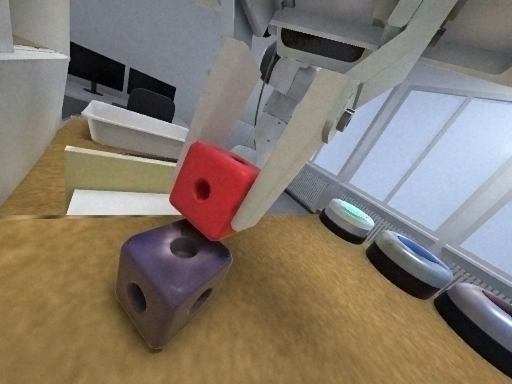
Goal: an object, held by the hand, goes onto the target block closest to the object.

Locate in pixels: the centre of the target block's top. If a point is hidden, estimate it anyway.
(185, 246)
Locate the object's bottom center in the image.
(211, 217)
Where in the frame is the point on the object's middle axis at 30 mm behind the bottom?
(236, 166)
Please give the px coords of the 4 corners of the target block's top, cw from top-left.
(121, 237), (191, 214), (236, 253), (175, 301)
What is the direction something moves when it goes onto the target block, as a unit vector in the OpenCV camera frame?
[-0.40, 0.84, 0.37]
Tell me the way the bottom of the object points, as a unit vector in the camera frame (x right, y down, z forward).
[-0.47, 0.85, 0.24]
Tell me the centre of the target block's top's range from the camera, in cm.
8.3 cm
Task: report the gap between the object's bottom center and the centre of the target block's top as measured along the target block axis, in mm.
5 mm
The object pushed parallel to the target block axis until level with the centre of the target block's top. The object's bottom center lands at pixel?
(208, 223)
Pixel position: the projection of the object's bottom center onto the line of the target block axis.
(188, 238)
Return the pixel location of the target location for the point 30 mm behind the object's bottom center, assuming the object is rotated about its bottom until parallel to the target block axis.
(230, 165)
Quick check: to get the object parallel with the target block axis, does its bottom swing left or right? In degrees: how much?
right, 5 deg
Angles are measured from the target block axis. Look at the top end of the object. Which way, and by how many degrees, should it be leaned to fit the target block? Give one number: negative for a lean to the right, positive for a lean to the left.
+5°
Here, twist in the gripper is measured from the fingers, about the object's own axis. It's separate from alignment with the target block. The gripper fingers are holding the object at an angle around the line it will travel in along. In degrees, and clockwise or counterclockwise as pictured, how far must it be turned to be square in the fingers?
2 degrees, counterclockwise
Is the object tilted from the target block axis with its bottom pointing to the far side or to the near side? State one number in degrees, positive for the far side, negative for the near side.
-7
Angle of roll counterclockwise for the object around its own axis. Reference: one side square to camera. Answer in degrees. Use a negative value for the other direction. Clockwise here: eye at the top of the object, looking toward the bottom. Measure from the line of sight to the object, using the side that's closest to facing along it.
-32
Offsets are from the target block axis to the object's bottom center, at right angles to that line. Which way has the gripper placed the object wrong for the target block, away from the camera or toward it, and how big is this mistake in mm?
Away from the camera, 19 mm.
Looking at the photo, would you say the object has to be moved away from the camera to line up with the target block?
No
